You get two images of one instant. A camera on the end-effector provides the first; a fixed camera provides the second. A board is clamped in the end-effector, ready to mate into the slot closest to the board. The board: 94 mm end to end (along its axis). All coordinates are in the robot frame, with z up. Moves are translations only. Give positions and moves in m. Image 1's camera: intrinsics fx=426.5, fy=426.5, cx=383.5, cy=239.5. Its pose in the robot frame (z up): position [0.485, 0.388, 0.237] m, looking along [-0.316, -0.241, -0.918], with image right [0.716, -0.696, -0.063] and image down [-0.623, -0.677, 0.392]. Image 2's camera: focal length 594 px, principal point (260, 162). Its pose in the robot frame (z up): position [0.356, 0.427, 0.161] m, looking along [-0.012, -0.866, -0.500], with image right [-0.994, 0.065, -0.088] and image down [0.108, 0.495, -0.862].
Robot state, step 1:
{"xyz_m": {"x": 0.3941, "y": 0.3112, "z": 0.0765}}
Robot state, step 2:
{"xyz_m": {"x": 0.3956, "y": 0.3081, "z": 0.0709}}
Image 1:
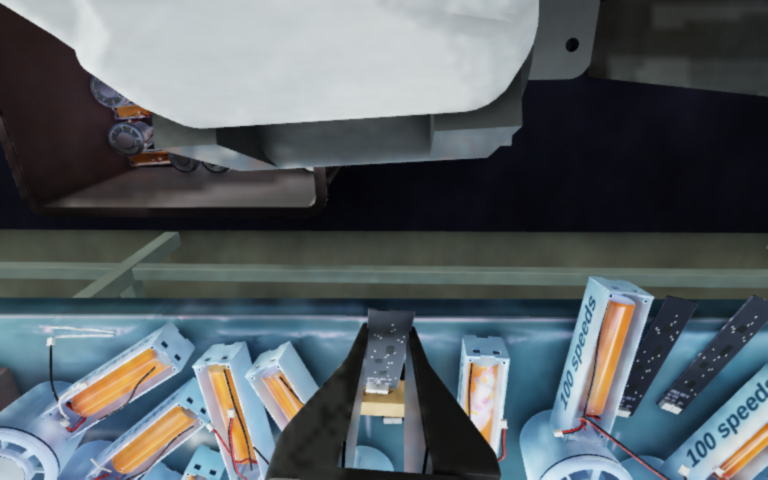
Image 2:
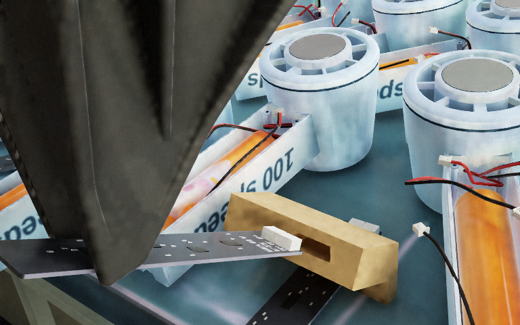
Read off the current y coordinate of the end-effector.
0.3081
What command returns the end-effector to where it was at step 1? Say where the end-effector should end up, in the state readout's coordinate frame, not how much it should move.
{"x": 0.3941, "y": 0.3112, "z": 0.0765}
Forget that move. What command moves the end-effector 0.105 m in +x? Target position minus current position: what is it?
{"x": 0.1050, "y": 0.0000, "z": 0.0000}
